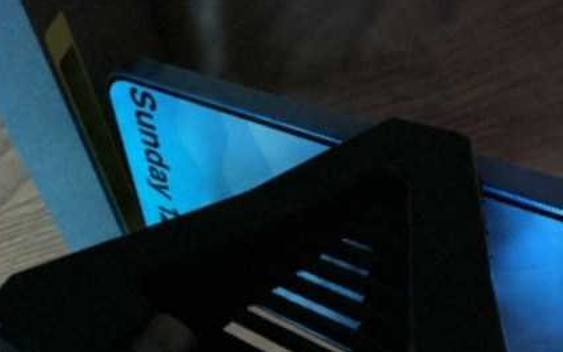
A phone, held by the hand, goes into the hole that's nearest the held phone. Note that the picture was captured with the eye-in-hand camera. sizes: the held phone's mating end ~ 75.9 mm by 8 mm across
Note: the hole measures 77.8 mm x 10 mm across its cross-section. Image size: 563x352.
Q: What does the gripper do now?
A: Swing the phone's rear end 19° up in the image and 12° farther from the camera, pivoting on its leading end. Then guide it straight in.
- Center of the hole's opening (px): (110, 165)
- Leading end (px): (135, 164)
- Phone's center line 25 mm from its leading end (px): (206, 194)
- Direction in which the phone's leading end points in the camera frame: [-0.77, -0.33, 0.54]
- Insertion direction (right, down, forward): [-0.92, 0.00, 0.40]
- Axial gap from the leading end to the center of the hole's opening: 7.8 mm
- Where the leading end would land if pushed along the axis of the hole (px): (111, 164)
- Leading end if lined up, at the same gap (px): (135, 165)
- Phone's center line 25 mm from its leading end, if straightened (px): (218, 164)
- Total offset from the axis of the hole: 0.1 mm
